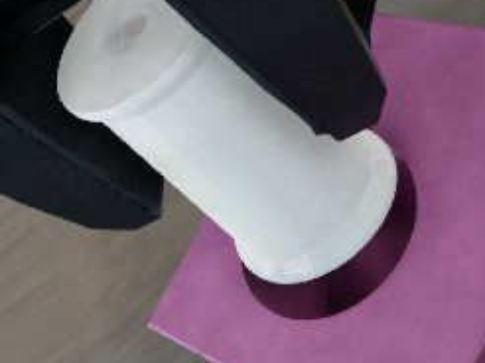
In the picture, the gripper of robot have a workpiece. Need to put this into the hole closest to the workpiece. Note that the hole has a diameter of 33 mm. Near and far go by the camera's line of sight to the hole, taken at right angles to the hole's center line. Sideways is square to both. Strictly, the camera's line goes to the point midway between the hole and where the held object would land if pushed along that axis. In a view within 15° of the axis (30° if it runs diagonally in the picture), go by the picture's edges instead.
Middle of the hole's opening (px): [323, 226]
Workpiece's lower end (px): [314, 206]
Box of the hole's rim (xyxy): [240, 136, 417, 320]
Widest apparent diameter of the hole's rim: 203 px
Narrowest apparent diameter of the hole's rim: 153 px
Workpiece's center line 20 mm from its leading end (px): [246, 138]
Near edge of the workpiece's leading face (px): [368, 243]
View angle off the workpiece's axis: 48 degrees
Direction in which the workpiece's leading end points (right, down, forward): [0.67, 0.47, 0.58]
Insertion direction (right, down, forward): [0.69, 0.33, 0.65]
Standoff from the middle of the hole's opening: 2.5 mm
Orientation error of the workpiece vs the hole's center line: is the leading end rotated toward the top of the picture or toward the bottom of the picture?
Down
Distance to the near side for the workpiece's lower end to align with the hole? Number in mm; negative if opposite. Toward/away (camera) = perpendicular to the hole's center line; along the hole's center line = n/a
2.1
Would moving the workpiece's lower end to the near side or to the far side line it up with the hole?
Near side
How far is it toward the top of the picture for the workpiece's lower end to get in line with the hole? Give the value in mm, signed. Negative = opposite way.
-1.8
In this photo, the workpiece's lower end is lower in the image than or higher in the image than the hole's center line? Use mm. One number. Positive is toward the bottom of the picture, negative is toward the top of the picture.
-1.8
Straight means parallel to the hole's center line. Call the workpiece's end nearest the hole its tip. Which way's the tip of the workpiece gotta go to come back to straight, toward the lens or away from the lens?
Away
